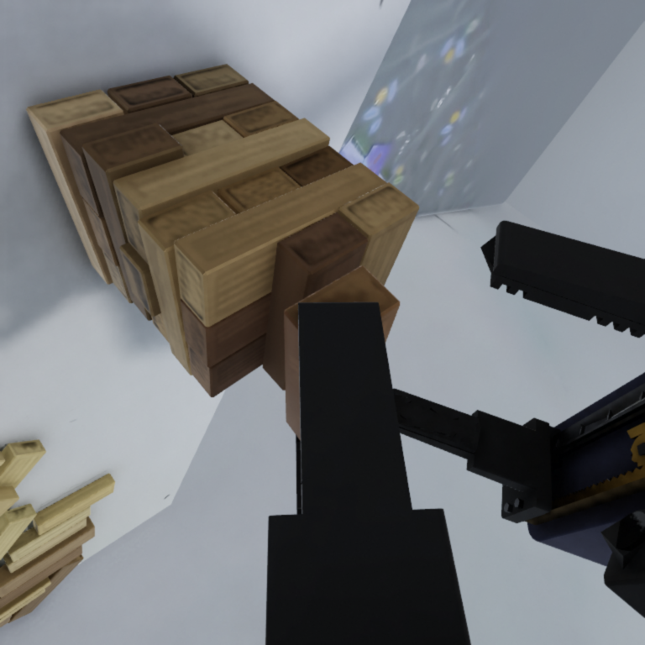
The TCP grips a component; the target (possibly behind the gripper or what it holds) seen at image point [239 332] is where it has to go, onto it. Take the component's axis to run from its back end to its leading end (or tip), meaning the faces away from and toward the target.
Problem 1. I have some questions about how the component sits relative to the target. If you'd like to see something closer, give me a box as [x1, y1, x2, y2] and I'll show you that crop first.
[100, 180, 390, 470]
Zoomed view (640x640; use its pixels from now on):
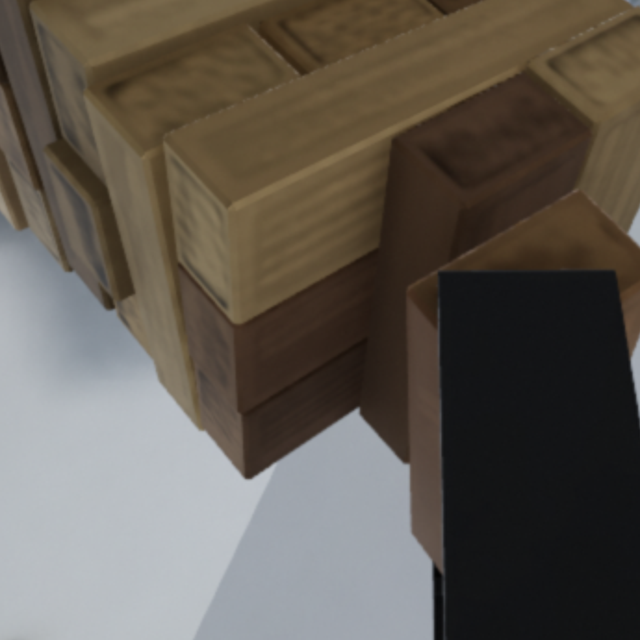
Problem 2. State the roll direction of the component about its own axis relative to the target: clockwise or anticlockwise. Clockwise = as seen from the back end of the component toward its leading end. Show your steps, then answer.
Across its leading end, its midline runs from (406, 437) to (544, 348)
Matched to the target, that would run from (406, 433) to (542, 353)
So it's rolled about 7° anticlockwise
So: Anticlockwise
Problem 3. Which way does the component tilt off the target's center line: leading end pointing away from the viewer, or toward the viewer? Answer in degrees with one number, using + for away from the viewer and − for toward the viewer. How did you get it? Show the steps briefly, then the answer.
If it were straight, the component would be seen about 74° from end-on
It's seen about 70° from end-on
Its back end leans 74 - 70 = 4° toward the viewer, so its leading end points away from the viewer
So: +4
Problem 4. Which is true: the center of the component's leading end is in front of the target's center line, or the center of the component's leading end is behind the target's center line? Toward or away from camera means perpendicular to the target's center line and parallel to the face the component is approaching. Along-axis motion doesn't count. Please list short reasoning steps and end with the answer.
Leading end at (477, 391), target at (308, 335)
Gap along the axis ≈ 23.0 mm
Pushed straight on, it lands at (363, 273)
Its miss has a component of 8.6 px toward the viewer
Scale that way ≈ 3.22 px/mm
Offset = 8.6 / 3.22 = 2.7 mm
So: In front
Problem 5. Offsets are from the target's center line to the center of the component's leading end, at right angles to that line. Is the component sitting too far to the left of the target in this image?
No
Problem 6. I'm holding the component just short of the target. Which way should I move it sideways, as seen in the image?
Left.
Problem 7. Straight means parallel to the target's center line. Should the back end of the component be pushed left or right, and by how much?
Right, 4°
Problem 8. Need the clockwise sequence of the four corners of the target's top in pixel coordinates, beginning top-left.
(234, 330), (378, 247), (366, 339), (241, 419)
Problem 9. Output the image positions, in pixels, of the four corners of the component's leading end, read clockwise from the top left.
(402, 286), (580, 183), (520, 452), (408, 530)
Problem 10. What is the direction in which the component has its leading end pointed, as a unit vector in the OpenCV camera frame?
[-0.61, -0.69, 0.39]
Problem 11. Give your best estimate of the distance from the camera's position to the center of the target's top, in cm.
13.1 cm
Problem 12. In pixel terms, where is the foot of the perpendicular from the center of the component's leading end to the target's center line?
(417, 456)
